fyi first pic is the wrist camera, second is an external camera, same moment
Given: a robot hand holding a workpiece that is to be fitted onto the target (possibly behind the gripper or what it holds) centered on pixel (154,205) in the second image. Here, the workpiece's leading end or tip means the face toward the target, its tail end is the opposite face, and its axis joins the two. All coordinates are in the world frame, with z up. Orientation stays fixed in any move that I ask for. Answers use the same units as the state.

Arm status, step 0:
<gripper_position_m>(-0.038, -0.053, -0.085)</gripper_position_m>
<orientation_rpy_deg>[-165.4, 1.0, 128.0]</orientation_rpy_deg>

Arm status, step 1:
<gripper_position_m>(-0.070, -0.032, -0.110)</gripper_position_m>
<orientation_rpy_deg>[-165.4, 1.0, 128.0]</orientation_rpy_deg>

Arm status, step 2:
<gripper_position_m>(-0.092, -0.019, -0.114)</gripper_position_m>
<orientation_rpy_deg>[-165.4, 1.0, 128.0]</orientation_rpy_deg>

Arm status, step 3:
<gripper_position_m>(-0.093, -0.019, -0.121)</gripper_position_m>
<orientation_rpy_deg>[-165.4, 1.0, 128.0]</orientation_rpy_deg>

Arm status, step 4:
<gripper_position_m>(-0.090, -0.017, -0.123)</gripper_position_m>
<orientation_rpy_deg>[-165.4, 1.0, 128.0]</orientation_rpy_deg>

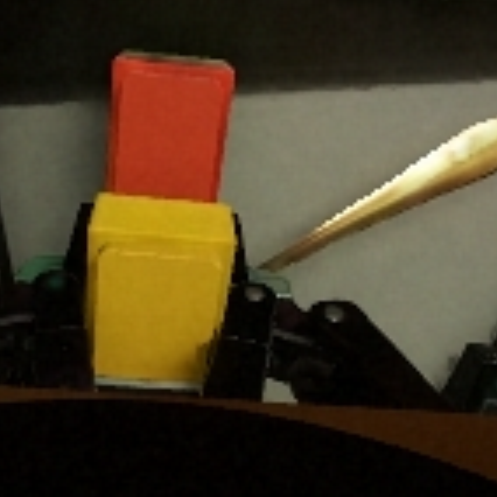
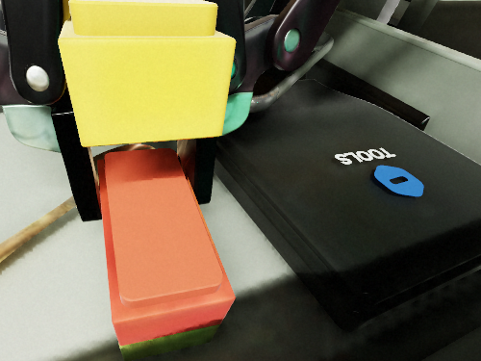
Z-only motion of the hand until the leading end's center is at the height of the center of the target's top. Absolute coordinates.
(-0.090, -0.017, -0.143)

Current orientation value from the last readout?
[-165.4, 1.0, 128.0]

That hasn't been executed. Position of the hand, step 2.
(-0.092, -0.019, -0.114)
